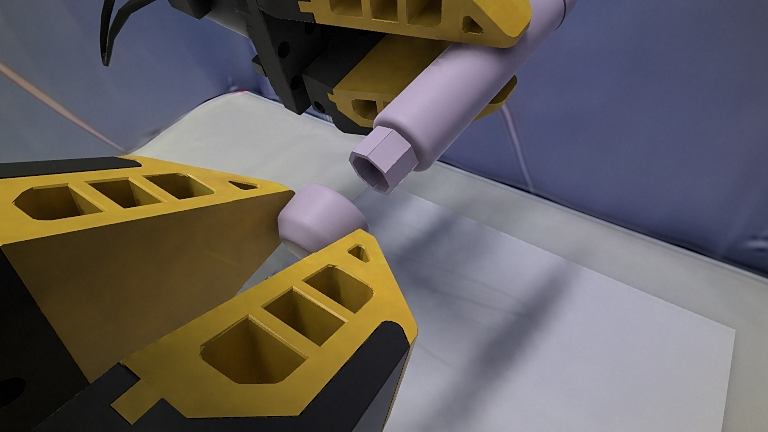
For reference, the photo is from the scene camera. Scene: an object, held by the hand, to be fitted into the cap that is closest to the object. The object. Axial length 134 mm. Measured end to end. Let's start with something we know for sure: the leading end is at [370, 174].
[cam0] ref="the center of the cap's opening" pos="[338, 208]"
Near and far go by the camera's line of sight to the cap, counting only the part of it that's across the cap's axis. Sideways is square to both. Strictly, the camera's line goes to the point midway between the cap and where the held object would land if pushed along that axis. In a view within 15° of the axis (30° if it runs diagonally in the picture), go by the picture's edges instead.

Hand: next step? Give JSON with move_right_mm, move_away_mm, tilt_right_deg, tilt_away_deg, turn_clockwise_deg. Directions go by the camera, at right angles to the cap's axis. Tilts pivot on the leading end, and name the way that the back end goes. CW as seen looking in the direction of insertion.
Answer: {"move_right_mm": -1.4, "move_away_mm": -2.1, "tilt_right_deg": -6, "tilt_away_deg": 4, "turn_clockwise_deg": 0}
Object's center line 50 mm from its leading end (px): [470, 70]
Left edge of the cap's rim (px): [310, 186]
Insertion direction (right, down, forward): [-0.54, 0.76, -0.38]
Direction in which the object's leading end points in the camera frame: [-0.64, 0.70, -0.32]
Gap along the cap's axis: 14.7 mm
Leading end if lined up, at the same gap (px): [368, 168]
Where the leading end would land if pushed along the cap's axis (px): [340, 213]
